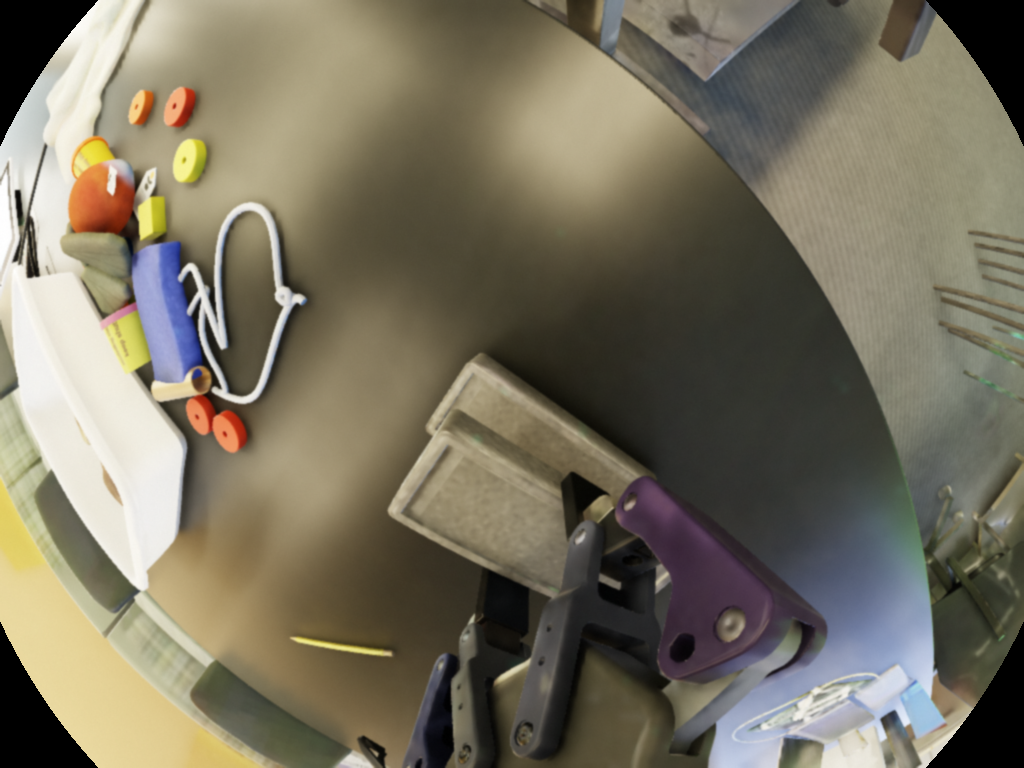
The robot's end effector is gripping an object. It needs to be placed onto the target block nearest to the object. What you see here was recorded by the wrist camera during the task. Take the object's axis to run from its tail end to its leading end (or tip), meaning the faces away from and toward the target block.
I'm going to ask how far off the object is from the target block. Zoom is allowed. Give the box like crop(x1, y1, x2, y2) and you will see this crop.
crop(360, 280, 730, 650)
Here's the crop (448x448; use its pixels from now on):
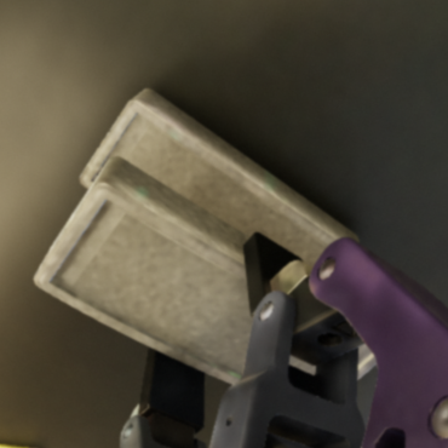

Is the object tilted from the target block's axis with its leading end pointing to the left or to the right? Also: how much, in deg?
left, 7°

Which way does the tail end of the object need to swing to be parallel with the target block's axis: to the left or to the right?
left

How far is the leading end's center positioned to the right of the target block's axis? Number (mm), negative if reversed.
1.7

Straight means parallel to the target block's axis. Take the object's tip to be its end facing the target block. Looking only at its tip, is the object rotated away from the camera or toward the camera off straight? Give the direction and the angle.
Away from the camera, 2°

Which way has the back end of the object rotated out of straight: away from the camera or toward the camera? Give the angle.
Toward the camera, 2°

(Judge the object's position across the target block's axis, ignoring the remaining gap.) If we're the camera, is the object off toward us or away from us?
away from us

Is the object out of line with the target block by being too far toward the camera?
No

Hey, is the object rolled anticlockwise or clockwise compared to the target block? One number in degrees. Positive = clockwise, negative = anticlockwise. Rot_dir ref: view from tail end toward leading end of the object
0
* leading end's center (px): [222, 282]
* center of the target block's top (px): [226, 226]
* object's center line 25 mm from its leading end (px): [225, 325]
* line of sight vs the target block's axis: 32°
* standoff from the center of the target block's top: 25.1 mm
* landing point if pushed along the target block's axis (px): [227, 246]
